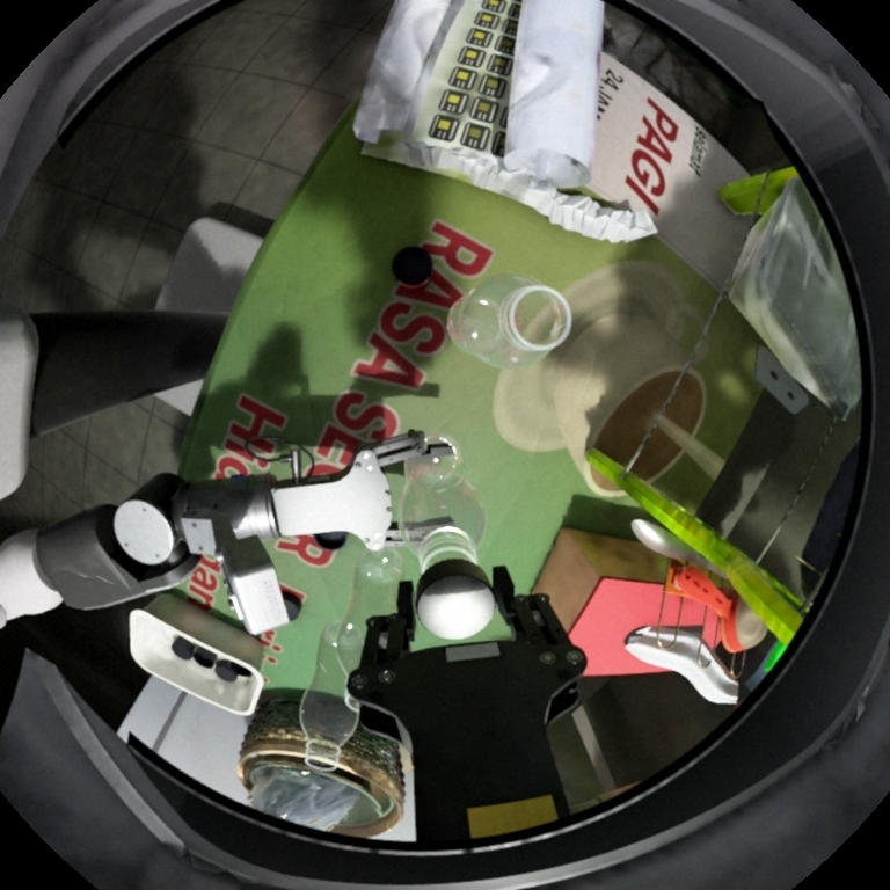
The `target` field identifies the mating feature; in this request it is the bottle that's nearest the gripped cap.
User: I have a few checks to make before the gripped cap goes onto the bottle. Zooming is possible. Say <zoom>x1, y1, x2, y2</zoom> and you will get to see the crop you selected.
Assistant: <zoom>380, 500, 510, 630</zoom>
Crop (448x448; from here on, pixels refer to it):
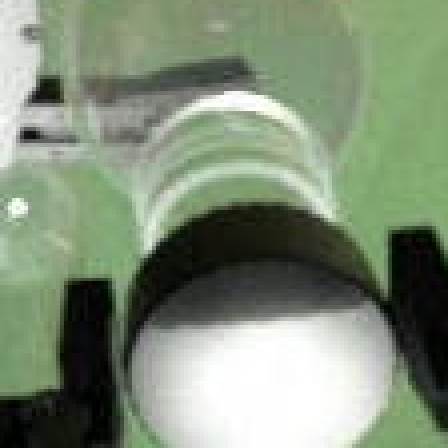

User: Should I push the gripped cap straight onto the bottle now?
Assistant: Not yet. Tilt the gripped cap's tail end 8.4° away from the viewer, pivoting on its leading end. Move the gripped cap 1.7 mm away from the viewer. Then slide it straight on.

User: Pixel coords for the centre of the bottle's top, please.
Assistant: (241, 246)

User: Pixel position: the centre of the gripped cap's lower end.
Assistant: (253, 315)

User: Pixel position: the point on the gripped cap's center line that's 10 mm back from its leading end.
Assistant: (259, 347)

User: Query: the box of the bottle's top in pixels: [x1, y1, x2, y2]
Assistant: [142, 165, 338, 322]

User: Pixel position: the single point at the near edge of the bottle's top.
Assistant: (228, 165)

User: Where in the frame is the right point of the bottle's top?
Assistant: (339, 231)

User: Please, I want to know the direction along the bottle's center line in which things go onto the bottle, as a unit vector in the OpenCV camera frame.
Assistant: [-0.07, -0.28, 0.96]

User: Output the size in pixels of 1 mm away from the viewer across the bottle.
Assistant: 4.7

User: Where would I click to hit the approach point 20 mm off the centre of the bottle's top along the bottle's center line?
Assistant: (252, 317)

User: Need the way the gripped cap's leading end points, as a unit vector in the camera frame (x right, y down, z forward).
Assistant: [-0.06, -0.14, 0.99]

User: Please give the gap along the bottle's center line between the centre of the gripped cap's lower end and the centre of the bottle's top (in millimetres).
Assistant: 21.4

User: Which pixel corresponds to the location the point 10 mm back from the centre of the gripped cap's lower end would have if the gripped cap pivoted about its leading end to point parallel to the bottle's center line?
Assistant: (259, 354)

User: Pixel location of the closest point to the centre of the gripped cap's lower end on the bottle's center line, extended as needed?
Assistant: (252, 323)

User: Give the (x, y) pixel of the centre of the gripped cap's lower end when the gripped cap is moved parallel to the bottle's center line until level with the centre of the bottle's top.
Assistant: (241, 238)

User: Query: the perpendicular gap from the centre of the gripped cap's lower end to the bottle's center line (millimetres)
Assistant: 1.7

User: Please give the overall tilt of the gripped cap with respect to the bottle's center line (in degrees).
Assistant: 8.4
